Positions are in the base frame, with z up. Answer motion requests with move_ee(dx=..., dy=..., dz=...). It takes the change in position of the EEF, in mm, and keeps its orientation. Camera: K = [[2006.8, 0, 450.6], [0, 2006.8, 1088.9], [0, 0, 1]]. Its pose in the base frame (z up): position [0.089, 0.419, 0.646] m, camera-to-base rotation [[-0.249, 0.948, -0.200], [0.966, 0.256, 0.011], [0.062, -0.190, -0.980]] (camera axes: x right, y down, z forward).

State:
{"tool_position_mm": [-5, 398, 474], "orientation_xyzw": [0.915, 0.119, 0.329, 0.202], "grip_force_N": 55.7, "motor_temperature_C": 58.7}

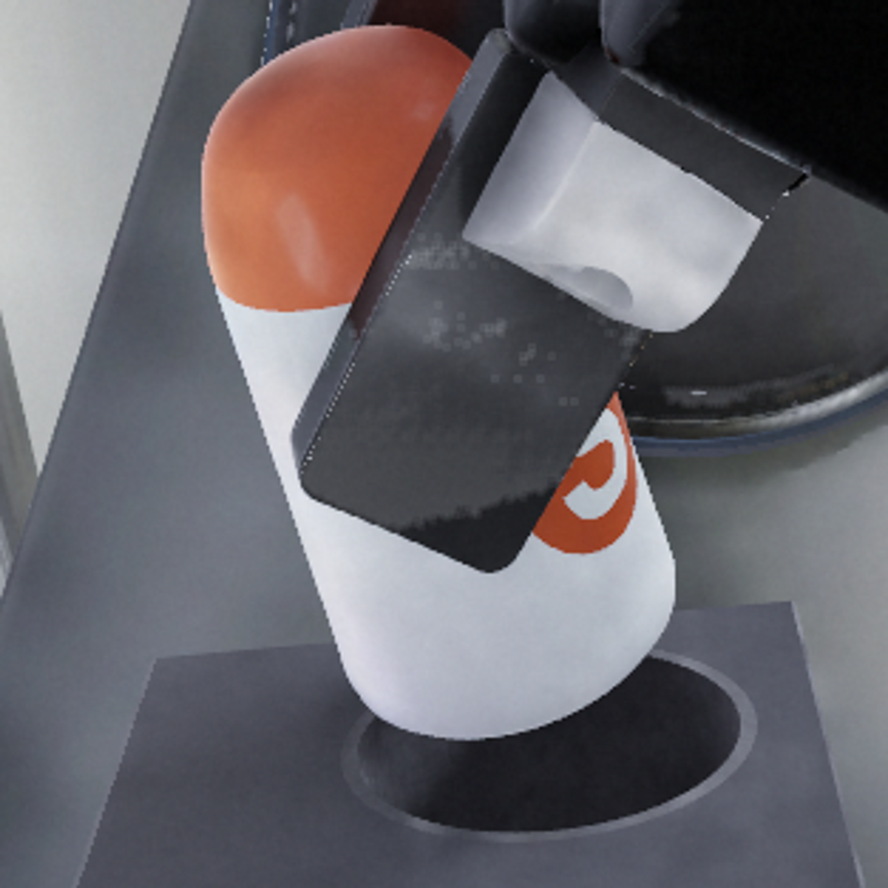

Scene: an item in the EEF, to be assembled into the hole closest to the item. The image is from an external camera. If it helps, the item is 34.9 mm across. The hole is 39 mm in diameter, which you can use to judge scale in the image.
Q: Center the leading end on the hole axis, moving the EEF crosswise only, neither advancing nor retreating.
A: move_ee(dx=5, dy=3, dz=6)
